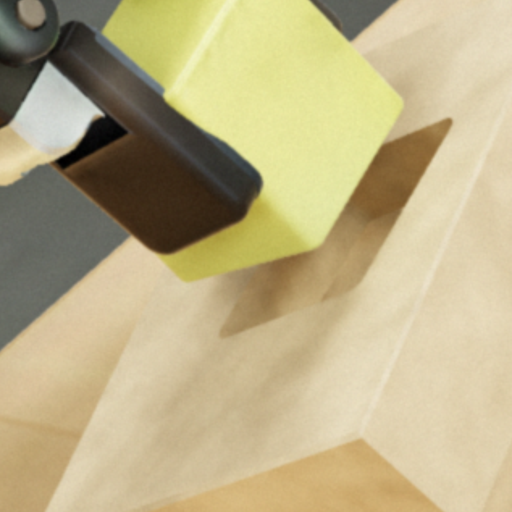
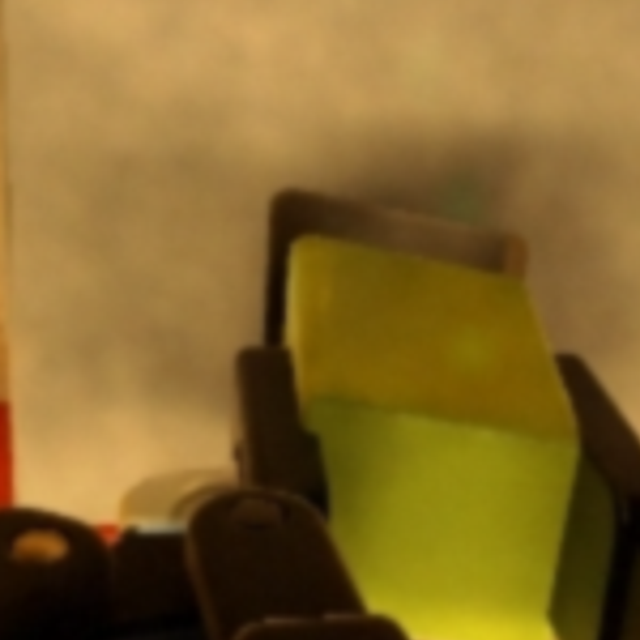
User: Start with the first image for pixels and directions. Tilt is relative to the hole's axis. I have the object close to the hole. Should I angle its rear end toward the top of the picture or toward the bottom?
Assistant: Bottom
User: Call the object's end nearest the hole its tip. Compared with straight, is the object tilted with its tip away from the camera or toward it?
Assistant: It's tilted with its tip away from the camera.
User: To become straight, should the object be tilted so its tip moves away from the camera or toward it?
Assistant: It should be tilted so its tip moves toward the camera.
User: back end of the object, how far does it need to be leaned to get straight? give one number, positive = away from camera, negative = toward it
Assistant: +5°
